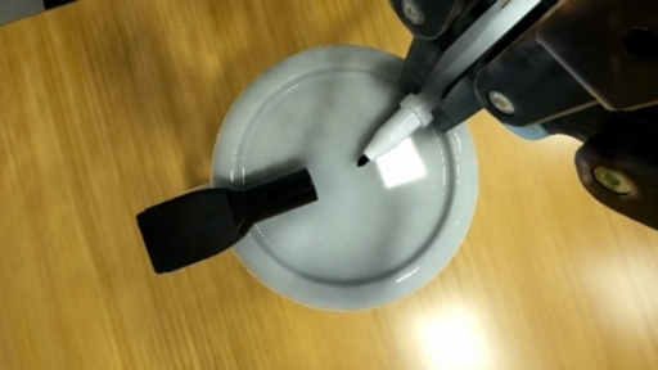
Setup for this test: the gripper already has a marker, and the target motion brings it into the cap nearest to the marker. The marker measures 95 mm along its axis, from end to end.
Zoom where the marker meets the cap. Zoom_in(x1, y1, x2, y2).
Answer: zoom_in(290, 60, 470, 240)
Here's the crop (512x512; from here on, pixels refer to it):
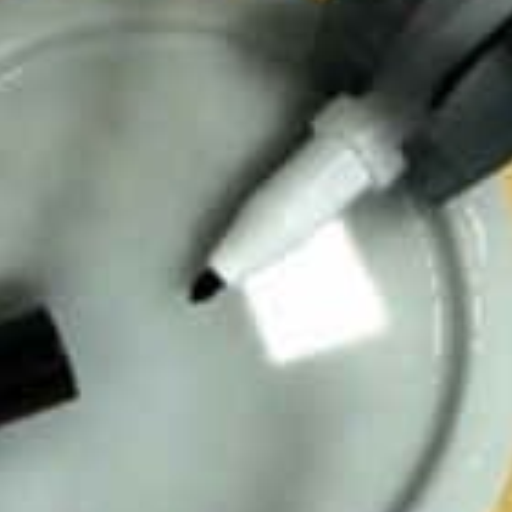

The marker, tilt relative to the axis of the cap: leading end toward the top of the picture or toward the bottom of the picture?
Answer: Down

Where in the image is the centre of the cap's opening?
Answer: [63, 349]

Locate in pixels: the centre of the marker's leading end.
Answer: [188, 303]

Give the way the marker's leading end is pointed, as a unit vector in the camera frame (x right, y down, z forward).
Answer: [-0.73, 0.68, 0.06]

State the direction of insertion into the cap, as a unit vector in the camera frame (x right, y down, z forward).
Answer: [-0.94, 0.35, 0.00]

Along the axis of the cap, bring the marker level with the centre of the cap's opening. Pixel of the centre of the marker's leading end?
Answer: [64, 349]
